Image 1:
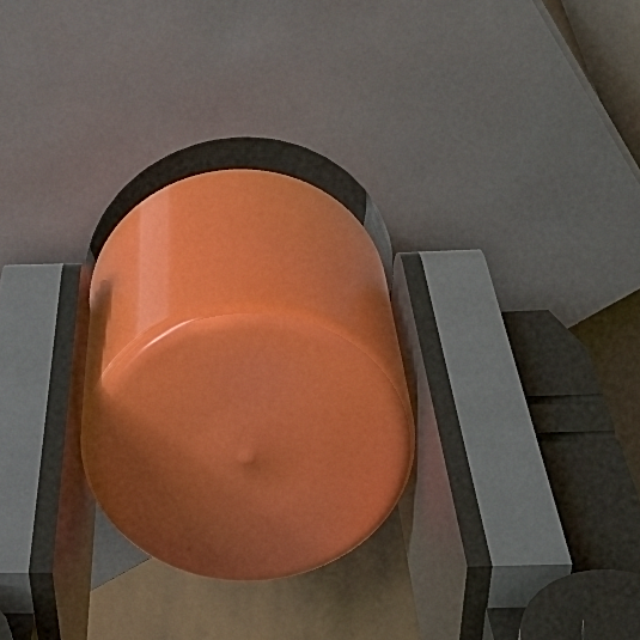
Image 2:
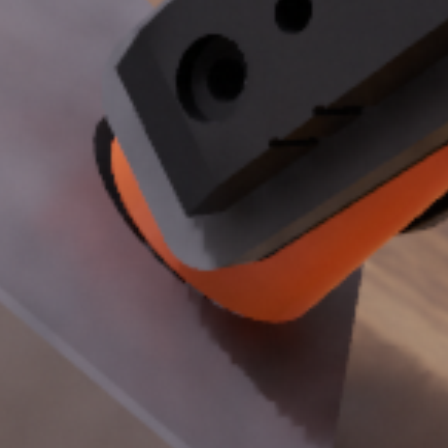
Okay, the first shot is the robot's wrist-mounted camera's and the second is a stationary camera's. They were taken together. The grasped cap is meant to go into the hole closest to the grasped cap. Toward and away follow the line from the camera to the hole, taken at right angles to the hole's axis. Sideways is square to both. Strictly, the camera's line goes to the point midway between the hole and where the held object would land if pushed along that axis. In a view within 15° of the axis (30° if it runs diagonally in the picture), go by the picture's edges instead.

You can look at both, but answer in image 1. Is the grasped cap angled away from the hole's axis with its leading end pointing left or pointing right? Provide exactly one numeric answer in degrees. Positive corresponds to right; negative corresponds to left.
3.3
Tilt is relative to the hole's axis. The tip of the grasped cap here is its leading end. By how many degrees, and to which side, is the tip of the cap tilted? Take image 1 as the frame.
3.3° to the right
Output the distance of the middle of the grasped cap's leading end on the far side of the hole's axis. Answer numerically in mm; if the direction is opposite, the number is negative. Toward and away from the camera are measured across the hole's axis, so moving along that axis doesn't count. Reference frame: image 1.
2
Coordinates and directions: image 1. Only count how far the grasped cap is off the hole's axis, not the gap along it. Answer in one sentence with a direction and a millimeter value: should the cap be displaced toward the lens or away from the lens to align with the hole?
It should be displaced 2 mm toward the lens.
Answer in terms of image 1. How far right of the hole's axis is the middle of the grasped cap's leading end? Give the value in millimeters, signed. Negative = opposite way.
-1
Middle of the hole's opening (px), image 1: [238, 279]
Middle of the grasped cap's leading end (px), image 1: [237, 303]
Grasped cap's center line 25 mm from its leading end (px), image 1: [247, 457]
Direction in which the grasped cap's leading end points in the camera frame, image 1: [0.07, -0.48, 0.88]
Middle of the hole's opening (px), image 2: [200, 210]
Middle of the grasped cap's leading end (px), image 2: [216, 215]
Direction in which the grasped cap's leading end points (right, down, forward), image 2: [-0.51, 0.53, 0.68]
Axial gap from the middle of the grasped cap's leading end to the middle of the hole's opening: 1 mm
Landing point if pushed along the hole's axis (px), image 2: [208, 223]
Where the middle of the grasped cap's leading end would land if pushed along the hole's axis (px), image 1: [235, 296]
